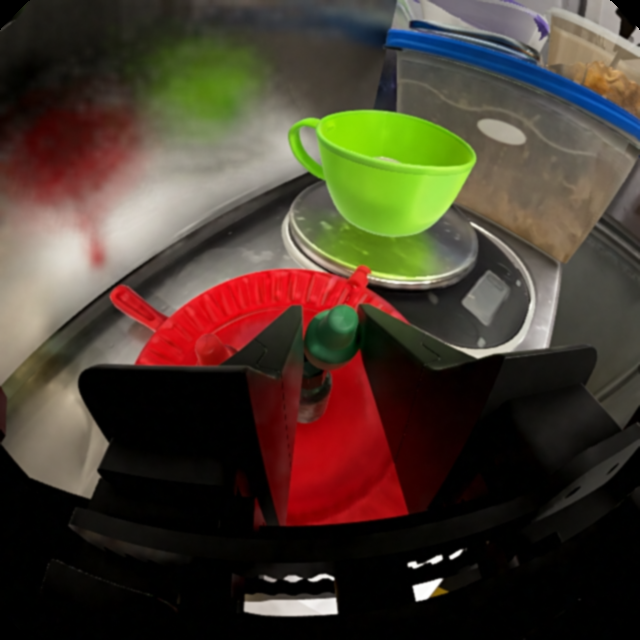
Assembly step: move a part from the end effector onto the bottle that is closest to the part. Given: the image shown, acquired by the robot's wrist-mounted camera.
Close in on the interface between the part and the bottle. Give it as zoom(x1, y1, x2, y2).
zoom(250, 250, 410, 410)
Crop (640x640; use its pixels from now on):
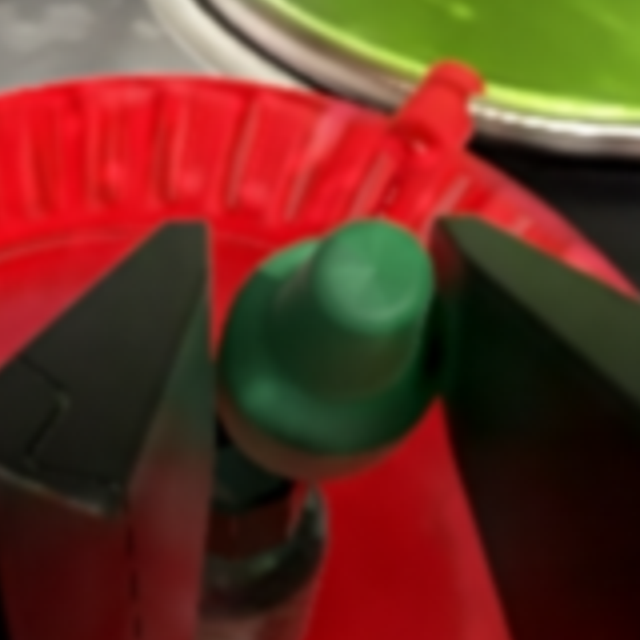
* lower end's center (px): (319, 380)
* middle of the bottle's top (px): (232, 446)
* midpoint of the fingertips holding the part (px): (304, 272)
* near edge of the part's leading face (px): (315, 486)
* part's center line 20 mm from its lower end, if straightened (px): (330, 247)
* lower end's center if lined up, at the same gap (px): (231, 388)
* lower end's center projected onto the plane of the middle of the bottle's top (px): (313, 438)
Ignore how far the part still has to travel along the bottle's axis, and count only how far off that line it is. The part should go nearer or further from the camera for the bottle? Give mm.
Nearer, 1 mm.
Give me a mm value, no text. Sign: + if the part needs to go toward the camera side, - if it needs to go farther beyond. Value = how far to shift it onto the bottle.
1
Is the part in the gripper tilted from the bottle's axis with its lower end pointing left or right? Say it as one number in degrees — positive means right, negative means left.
-2
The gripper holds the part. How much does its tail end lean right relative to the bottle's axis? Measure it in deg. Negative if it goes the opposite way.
2
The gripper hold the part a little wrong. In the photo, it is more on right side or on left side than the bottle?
Right side
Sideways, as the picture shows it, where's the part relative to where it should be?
Too far right
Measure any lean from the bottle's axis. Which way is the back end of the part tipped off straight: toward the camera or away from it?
The back end is tipped toward the camera.
